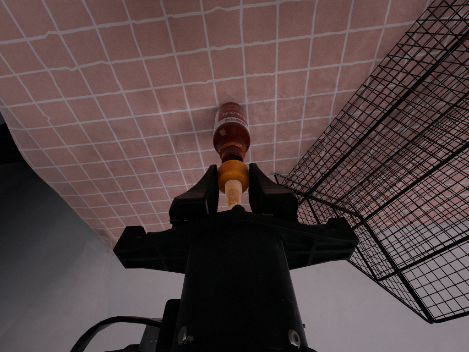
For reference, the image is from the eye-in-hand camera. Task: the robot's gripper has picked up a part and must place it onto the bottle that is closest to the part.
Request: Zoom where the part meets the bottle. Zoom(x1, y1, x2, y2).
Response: zoom(180, 130, 290, 240)
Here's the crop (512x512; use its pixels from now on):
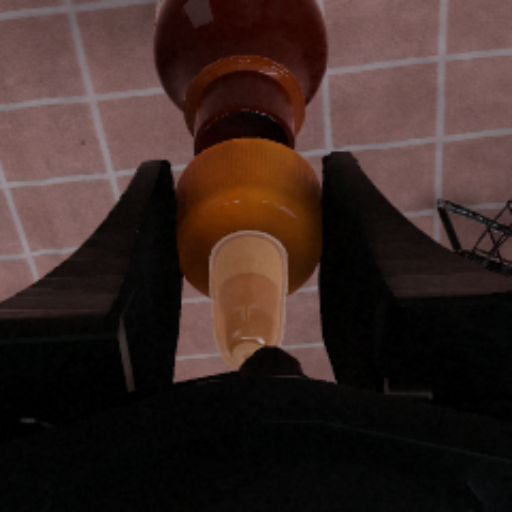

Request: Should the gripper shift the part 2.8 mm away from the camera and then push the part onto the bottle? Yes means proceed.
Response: No. Tilt the part's rear end 3° away from the camera, pivoting on its leading end. Then make that move, and guide it straight on.
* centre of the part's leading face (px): (248, 200)
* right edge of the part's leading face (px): (321, 197)
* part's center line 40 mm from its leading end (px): (253, 323)
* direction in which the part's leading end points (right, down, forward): [-0.03, -0.57, 0.82]
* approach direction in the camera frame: [-0.03, -0.61, 0.79]
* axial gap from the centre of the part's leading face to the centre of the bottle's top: 24.4 mm
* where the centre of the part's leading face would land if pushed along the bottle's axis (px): (246, 139)
